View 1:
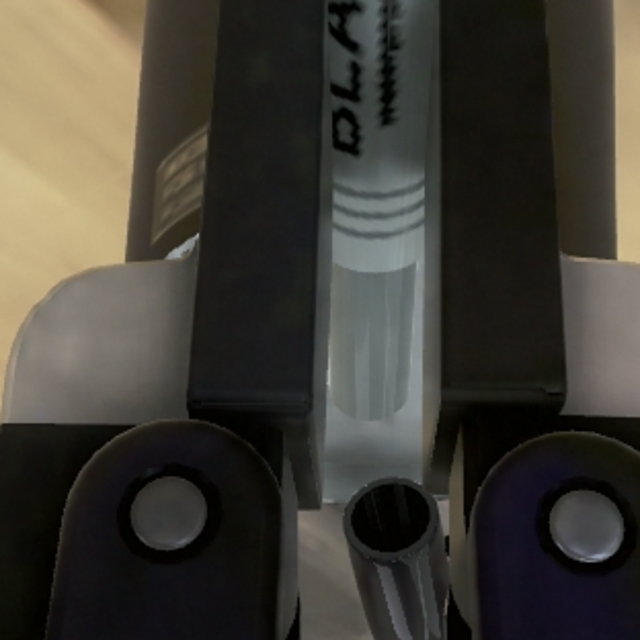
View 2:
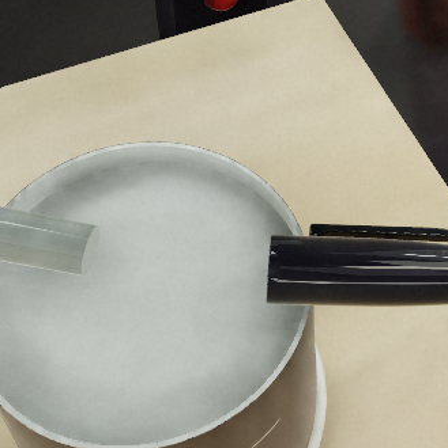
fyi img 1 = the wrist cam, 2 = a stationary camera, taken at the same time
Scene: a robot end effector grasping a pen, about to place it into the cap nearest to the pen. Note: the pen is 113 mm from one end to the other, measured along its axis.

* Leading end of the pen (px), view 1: (369, 387)
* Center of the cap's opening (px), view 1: (390, 516)
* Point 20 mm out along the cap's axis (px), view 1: (370, 424)
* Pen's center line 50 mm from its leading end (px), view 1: (377, 29)
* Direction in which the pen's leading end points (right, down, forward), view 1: [-0.02, 0.68, 0.74]
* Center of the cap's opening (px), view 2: (268, 269)
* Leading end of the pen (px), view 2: (90, 250)
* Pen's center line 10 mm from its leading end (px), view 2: (30, 239)
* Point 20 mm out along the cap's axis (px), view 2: (154, 265)
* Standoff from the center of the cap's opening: 30.6 mm
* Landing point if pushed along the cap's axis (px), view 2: (269, 256)
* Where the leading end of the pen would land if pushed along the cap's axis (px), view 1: (400, 535)
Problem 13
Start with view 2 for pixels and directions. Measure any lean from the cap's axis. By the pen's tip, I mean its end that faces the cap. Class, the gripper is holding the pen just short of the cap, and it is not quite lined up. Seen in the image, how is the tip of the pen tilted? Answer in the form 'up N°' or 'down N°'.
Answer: down 9°
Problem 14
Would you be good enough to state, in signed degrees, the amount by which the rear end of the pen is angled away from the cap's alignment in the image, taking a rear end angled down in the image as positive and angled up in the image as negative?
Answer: -9°
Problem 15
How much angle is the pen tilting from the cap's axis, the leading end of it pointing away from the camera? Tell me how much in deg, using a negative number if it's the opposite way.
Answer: 0
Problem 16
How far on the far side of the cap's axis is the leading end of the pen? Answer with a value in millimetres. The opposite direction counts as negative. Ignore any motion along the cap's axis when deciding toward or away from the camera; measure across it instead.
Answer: -2.2
